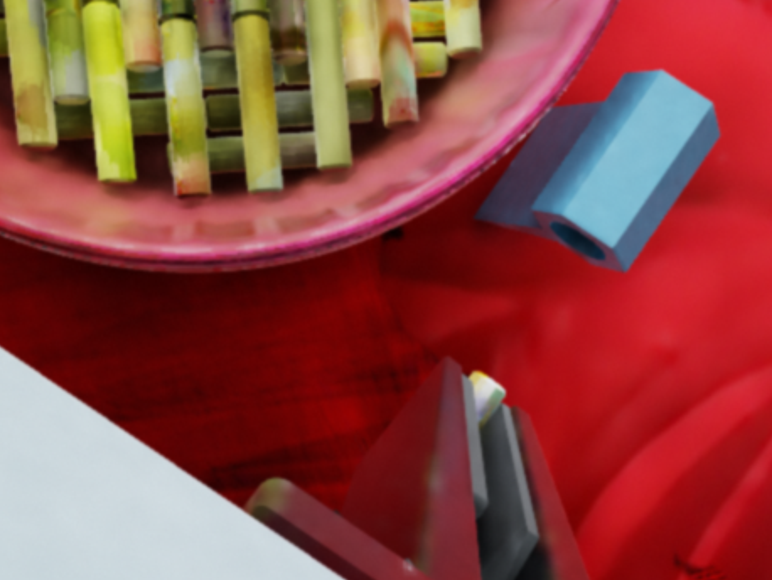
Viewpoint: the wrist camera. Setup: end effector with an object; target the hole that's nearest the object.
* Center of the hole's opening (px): (577, 241)
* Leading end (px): (491, 380)
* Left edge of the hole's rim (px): (549, 222)
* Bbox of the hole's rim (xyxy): [549, 221, 605, 260]
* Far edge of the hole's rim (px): (572, 247)
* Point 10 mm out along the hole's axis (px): (548, 282)
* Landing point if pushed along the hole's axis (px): (586, 242)
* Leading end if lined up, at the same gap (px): (483, 376)
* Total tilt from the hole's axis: 2°
